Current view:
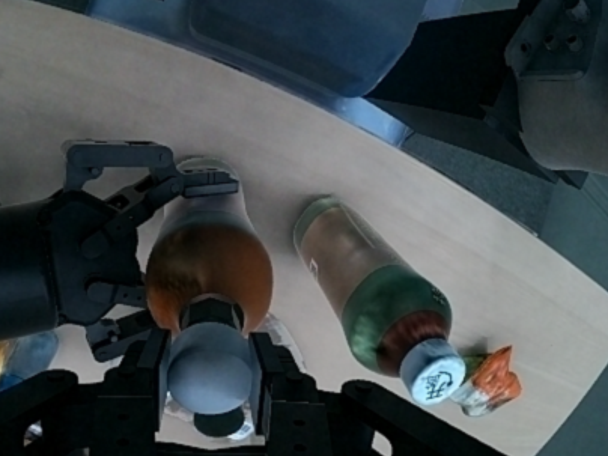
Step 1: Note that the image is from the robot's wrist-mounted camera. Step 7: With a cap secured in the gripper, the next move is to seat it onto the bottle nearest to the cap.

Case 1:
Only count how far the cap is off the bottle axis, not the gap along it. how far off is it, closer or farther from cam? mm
closer, 2.9 mm
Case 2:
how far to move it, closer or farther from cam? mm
farther, 2.9 mm
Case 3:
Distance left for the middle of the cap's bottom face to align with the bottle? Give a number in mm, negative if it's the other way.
-0.7
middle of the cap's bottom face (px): [210, 354]
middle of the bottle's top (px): [211, 340]
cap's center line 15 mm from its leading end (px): [210, 380]
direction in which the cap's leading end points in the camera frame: [0.04, -0.38, 0.92]
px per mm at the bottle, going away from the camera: 2.1
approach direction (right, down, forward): [0.00, -0.38, 0.93]
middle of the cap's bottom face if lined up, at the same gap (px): [212, 360]
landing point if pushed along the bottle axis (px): [209, 334]
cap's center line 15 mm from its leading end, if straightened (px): [211, 380]
